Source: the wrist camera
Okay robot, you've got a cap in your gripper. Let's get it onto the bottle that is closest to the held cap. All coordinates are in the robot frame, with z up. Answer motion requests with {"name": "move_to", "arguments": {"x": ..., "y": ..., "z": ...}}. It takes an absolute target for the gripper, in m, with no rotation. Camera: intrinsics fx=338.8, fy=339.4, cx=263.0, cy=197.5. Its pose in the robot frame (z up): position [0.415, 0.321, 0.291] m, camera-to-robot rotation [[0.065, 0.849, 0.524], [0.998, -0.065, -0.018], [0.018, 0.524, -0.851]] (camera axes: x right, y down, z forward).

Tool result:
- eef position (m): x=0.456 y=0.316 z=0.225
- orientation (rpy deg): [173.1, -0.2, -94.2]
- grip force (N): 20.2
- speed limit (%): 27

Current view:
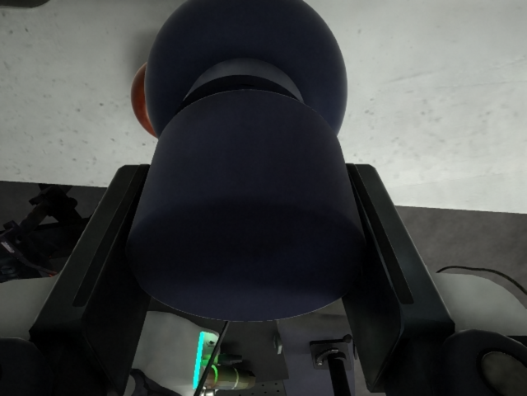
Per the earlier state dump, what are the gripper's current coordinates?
x=0.456 y=0.316 z=0.225

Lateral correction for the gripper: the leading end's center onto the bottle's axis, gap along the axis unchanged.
{"name": "move_to", "arguments": {"x": 0.454, "y": 0.314, "z": 0.225}}

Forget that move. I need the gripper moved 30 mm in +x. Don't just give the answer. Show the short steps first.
Now at x=0.456 y=0.316 z=0.225
Move by x=0.030 y=0.000 z=0.000
x: 0.456 + 0.030 = 0.486
y: 0.316 + 0.000 = 0.316
z: 0.225 + 0.000 = 0.225
So: {"name": "move_to", "arguments": {"x": 0.486, "y": 0.316, "z": 0.225}}
